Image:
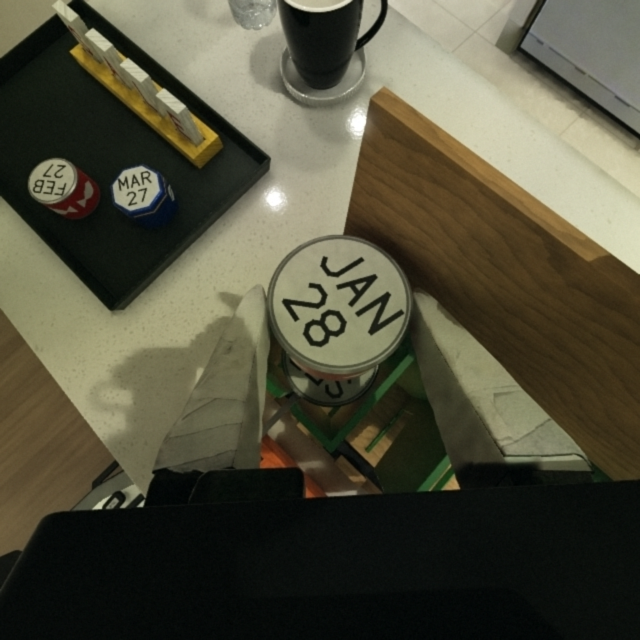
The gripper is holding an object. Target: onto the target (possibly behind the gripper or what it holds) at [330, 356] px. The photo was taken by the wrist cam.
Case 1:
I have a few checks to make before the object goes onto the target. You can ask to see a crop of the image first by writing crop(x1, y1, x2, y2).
crop(200, 240, 430, 470)
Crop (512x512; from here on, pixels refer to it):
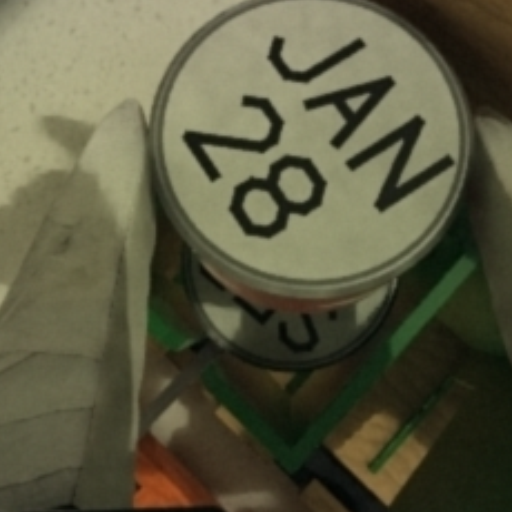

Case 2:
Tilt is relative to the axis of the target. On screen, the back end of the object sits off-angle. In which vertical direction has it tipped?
Up

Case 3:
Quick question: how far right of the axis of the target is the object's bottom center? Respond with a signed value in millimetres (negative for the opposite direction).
2.9

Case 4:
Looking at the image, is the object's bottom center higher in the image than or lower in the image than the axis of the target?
higher

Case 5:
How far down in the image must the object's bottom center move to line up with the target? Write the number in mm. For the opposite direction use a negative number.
14.2
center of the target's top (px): x=289, y=258
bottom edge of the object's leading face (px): x=304, y=314
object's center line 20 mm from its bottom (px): x=306, y=159
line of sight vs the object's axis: 14.6°
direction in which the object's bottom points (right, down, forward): [0.01, 0.26, 0.97]

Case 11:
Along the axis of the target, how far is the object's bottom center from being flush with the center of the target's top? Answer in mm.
Can't tell exactly from nearly end-on: roughly 19 to 36 mm. A side view would help.
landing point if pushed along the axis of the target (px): x=301, y=200
